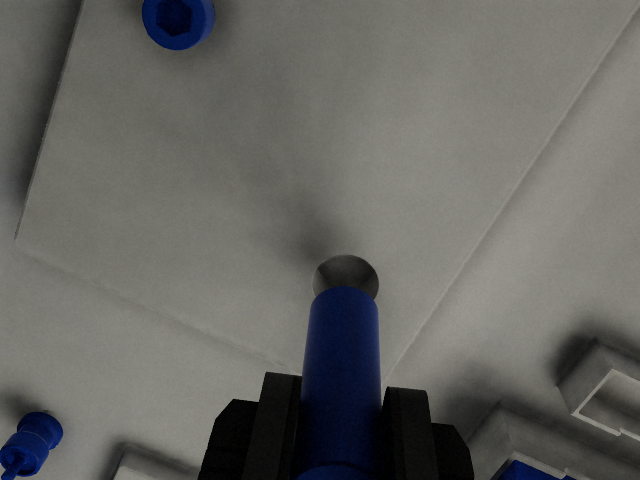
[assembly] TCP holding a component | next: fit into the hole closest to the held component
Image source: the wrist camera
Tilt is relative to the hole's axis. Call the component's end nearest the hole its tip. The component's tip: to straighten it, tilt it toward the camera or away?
Away, by 6.2°.

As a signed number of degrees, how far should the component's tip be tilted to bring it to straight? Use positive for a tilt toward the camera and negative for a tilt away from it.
-6.2°
